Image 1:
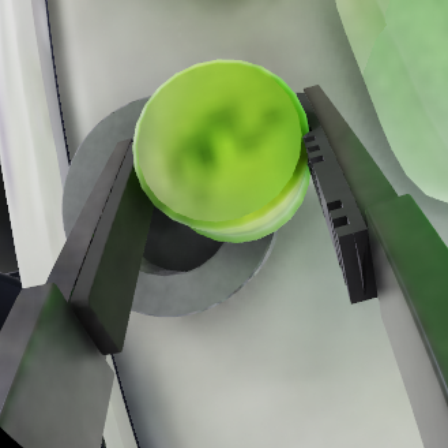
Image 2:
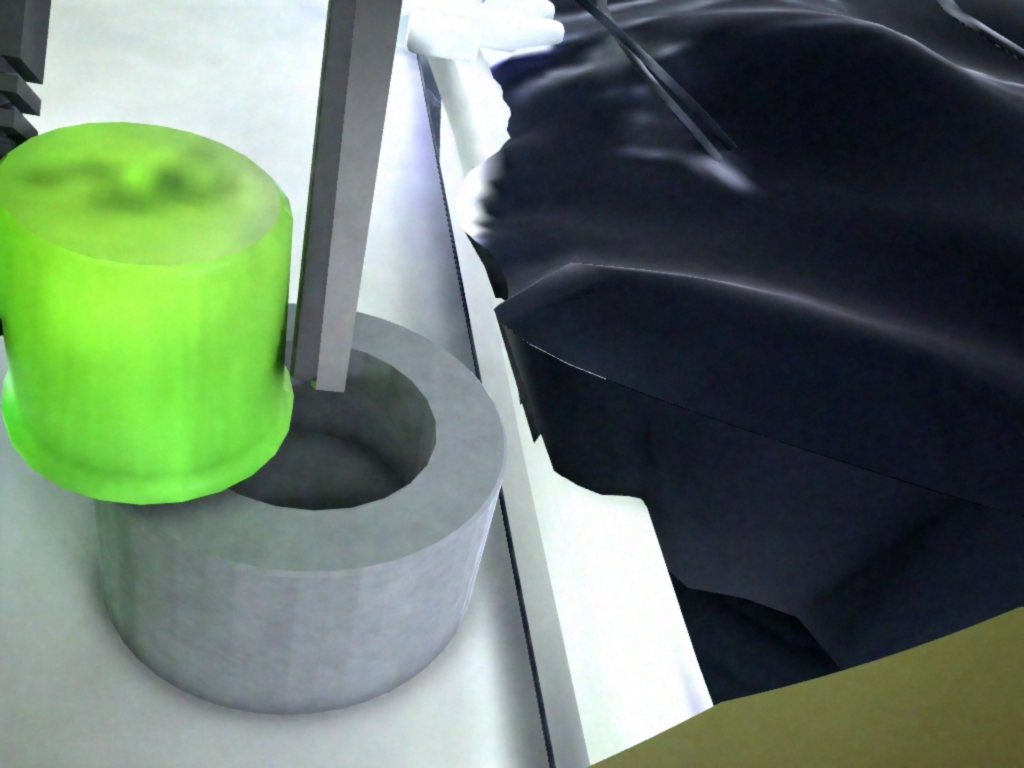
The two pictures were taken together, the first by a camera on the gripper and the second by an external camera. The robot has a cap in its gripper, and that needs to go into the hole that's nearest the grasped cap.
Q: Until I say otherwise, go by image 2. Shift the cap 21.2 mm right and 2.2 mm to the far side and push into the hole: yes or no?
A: No. Swing the cap's back end 2° left and 4° to the far side, pivoting on its leading end. Then make that move, and push it straight in.
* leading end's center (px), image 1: (236, 168)
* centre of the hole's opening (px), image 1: (162, 203)
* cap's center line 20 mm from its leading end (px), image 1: (219, 149)
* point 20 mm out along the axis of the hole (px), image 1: (139, 196)
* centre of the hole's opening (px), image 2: (309, 417)
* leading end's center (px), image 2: (154, 404)
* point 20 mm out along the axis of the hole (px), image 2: (320, 304)
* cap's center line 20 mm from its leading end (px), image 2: (156, 288)
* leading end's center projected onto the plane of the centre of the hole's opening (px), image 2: (154, 423)
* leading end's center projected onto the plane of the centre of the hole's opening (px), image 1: (237, 170)
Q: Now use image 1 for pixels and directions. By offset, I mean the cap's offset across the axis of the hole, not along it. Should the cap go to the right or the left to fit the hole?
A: It should go to the left.
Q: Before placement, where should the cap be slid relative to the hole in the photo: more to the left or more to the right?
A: It should be slid more to the left.
